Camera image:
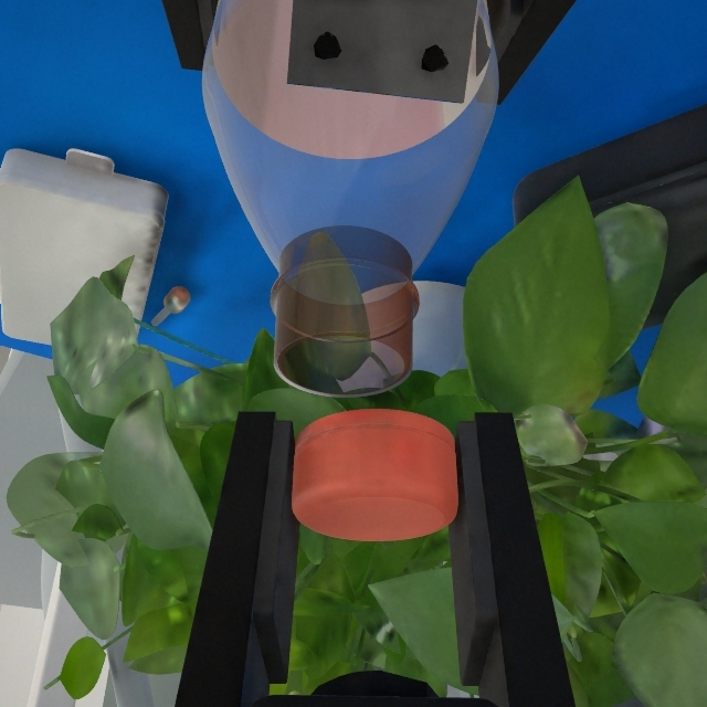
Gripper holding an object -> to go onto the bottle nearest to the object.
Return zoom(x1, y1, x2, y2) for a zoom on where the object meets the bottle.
zoom(210, 220, 520, 530)
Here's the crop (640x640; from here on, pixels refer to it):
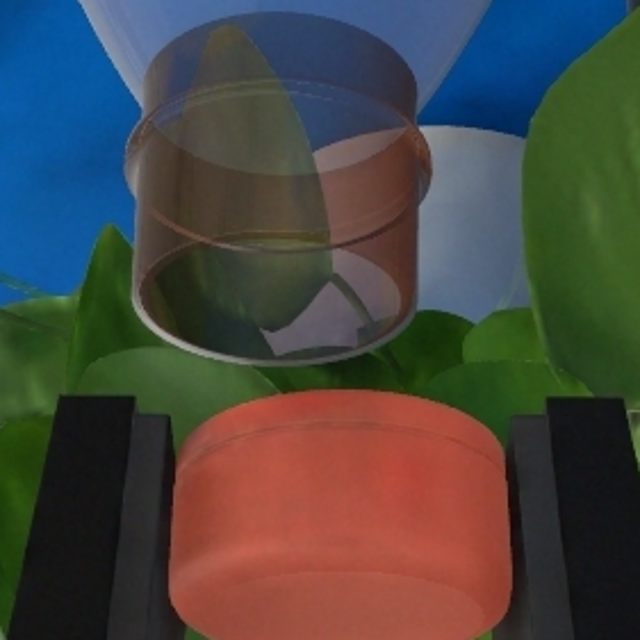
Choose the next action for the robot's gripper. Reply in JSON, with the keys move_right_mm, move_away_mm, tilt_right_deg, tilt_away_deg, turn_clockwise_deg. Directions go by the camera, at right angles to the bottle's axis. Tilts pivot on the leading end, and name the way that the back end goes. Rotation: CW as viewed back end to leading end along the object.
{"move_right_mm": -6.2, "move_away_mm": -10.1, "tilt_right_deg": -1, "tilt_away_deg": 1, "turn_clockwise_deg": 0}
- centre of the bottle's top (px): (274, 304)
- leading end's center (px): (340, 459)
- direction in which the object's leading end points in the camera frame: [0.01, -0.86, 0.51]
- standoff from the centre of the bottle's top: 10.4 mm
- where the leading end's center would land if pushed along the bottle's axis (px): (341, 356)
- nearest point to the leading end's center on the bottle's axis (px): (270, 410)
